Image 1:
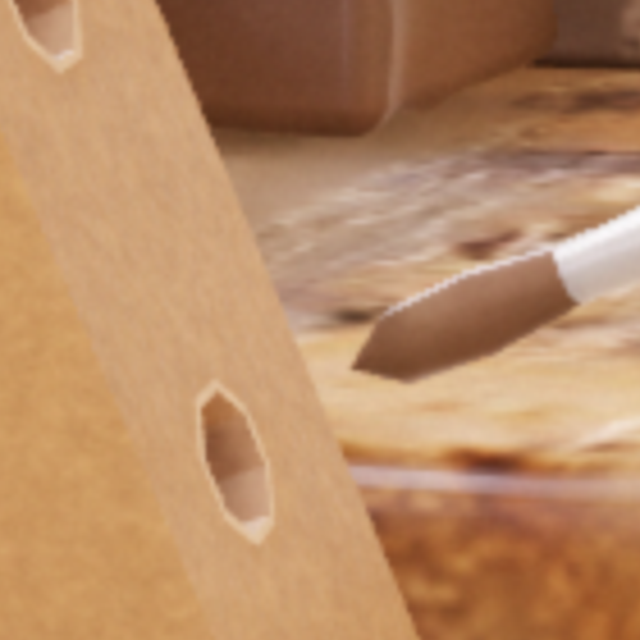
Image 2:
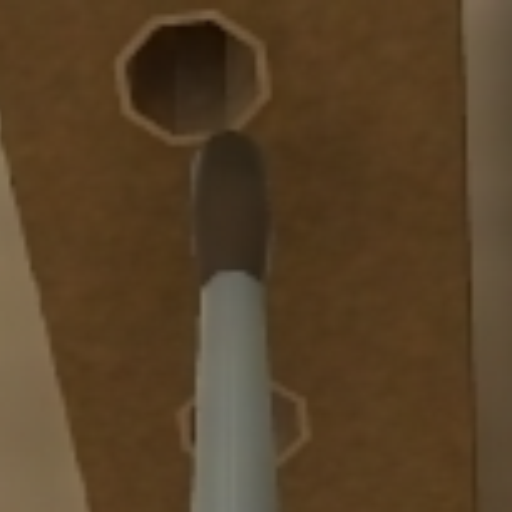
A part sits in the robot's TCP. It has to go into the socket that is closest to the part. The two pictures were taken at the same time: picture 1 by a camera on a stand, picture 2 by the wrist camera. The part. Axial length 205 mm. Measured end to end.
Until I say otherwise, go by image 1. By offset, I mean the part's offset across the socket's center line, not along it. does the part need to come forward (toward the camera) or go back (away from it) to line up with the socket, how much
forward, 2.4 mm

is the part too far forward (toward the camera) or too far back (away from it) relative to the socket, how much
too far back, 2.4 mm

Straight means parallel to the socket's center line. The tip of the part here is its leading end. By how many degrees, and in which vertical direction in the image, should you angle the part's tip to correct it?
4° up

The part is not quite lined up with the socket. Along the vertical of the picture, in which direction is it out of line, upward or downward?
Upward
